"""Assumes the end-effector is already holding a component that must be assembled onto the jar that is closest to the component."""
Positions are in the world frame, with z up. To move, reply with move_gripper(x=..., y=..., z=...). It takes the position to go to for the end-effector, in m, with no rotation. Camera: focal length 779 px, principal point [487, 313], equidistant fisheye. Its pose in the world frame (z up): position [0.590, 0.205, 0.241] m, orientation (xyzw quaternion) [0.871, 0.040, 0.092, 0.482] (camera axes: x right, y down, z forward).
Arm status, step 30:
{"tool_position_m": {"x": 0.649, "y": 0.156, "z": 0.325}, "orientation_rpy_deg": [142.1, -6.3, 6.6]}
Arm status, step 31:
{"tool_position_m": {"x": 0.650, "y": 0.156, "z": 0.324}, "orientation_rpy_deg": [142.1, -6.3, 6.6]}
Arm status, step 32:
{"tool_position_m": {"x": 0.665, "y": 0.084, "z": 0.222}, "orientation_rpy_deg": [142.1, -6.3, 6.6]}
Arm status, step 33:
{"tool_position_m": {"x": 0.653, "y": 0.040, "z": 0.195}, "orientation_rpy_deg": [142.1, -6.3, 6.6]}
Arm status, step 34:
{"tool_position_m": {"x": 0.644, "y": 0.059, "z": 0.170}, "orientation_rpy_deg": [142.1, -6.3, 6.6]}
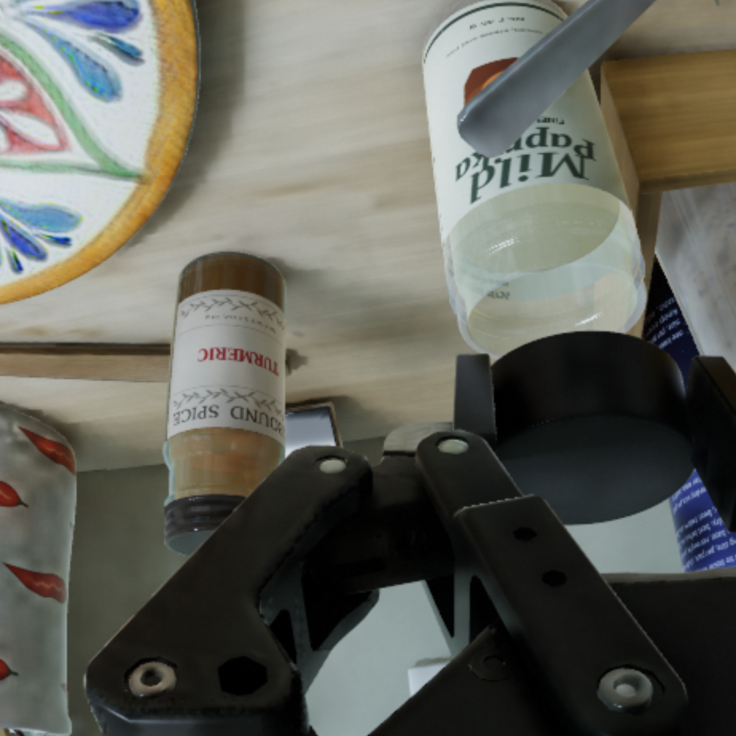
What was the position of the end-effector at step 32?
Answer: {"x": 0.665, "y": 0.084, "z": 0.222}
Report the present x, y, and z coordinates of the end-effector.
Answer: {"x": 0.644, "y": 0.059, "z": 0.170}
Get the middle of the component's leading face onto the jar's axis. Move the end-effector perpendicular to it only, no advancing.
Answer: move_gripper(x=0.638, y=0.070, z=0.170)
